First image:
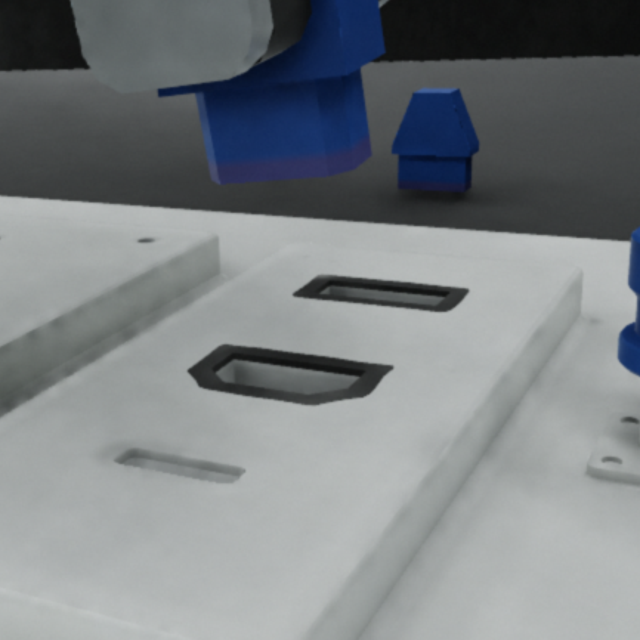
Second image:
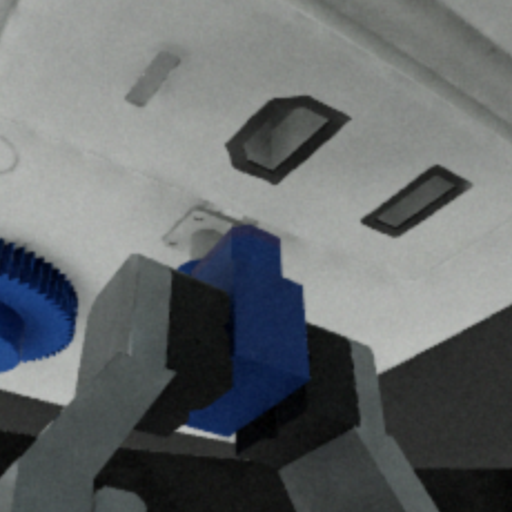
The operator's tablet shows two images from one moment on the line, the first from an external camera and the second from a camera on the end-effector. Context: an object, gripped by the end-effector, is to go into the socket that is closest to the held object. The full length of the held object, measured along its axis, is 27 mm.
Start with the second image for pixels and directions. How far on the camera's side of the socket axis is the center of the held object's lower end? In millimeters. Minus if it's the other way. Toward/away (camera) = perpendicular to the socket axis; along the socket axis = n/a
1
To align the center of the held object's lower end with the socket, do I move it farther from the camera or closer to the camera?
farther
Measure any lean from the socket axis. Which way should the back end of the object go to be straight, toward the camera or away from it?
Away from the camera, by 8°.
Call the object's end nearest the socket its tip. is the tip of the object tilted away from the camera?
yes
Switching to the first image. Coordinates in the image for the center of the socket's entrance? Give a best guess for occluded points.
x=282, y=374
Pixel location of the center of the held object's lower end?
x=287, y=170
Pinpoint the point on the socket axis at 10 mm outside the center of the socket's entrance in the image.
x=280, y=297
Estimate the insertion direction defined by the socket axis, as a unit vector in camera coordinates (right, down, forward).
[0.05, 0.94, 0.32]
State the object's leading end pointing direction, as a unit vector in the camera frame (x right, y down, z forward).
[0.19, 0.92, 0.34]
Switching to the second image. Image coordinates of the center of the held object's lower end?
x=231, y=258
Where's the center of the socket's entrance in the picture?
x=280, y=138
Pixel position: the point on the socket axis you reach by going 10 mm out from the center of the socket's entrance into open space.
x=283, y=179
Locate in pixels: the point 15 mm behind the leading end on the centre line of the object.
x=231, y=332
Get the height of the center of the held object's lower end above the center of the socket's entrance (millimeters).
27
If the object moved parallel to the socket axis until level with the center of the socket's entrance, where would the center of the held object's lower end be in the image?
x=231, y=136
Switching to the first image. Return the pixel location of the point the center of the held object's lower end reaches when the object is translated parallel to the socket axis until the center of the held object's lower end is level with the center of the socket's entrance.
x=291, y=402
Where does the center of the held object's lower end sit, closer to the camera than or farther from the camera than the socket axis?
closer
